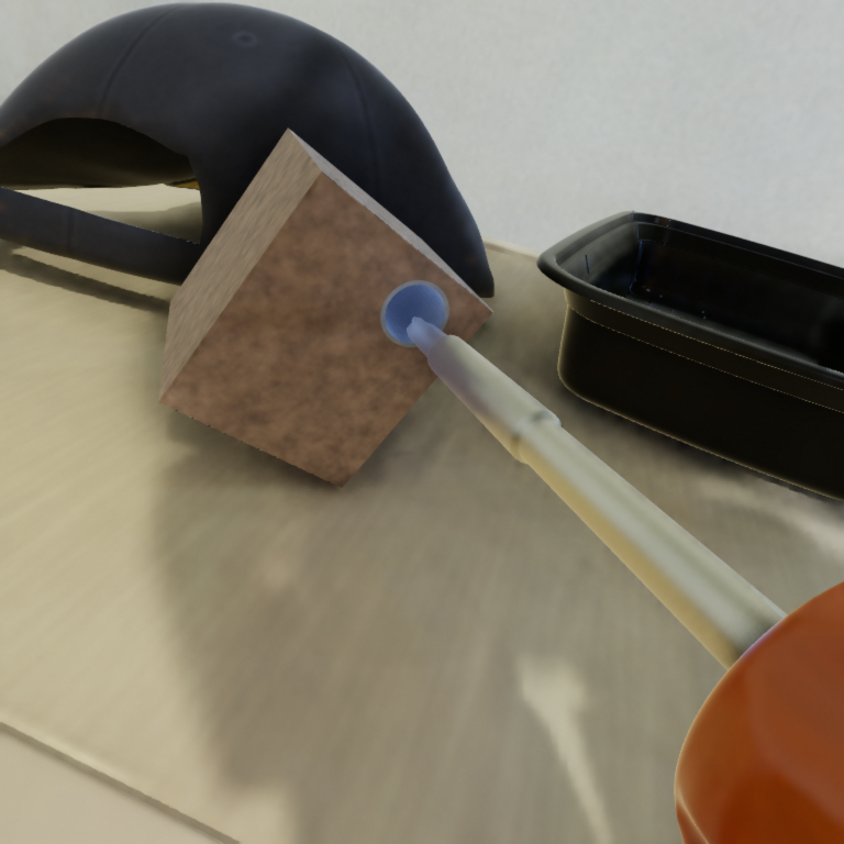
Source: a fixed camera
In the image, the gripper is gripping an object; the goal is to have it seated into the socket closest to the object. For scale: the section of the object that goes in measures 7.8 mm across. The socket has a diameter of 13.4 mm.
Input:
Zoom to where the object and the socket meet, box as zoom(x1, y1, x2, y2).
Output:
zoom(320, 260, 510, 450)
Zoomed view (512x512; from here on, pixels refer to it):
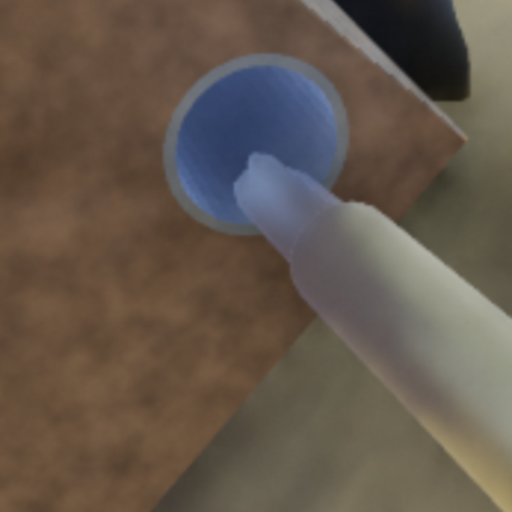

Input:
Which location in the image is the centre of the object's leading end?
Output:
(251, 170)

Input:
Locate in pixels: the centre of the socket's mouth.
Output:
(257, 147)

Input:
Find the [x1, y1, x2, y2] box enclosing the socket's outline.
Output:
[175, 66, 337, 224]

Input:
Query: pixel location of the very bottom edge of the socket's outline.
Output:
(257, 224)

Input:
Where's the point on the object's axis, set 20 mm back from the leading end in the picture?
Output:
(335, 248)

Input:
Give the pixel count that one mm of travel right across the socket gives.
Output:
12.2

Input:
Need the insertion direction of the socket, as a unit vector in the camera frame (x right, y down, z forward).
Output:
[-0.29, -0.53, 0.79]

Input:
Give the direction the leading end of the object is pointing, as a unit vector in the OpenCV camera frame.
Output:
[-0.30, -0.41, 0.86]

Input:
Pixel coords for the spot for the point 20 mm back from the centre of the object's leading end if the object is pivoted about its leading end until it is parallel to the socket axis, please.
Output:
(330, 286)

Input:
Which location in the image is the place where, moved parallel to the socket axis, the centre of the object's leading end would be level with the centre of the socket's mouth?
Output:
(248, 166)

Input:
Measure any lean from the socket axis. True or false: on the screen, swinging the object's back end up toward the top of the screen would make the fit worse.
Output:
True

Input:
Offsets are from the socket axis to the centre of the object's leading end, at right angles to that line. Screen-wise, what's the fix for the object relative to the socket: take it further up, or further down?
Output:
Take it further up on the screen.

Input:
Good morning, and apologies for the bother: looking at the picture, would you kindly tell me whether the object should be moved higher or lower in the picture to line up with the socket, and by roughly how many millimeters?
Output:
Higher, by 2 mm
